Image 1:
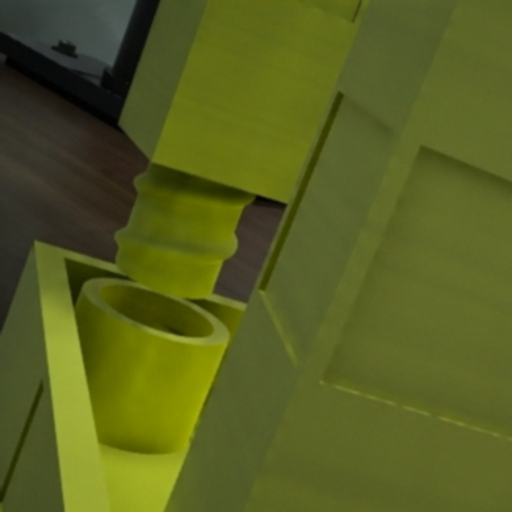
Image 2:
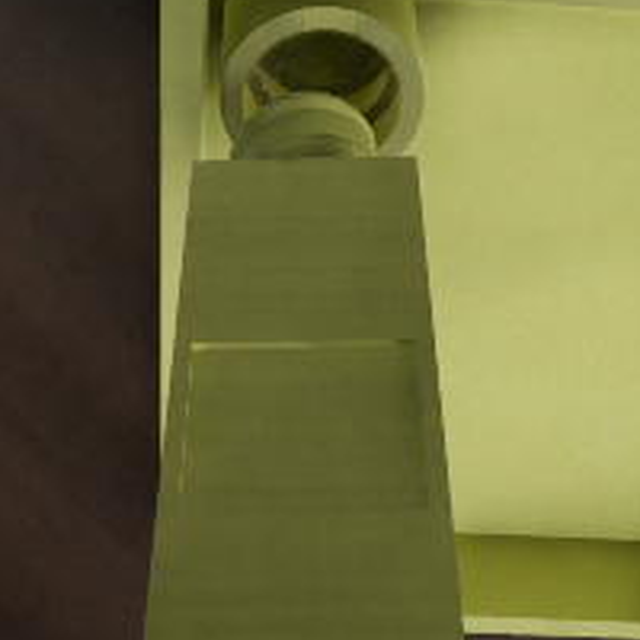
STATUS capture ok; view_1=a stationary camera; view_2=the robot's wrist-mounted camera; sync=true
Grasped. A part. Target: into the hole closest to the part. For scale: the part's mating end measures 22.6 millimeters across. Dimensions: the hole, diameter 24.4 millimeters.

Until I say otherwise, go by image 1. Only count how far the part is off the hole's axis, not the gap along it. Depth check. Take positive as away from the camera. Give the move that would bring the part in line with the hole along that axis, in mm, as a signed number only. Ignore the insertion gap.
+3.4
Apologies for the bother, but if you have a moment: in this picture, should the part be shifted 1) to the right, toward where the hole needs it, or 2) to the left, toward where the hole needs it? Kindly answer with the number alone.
1
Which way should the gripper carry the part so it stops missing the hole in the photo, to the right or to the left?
It should carry it to the right.
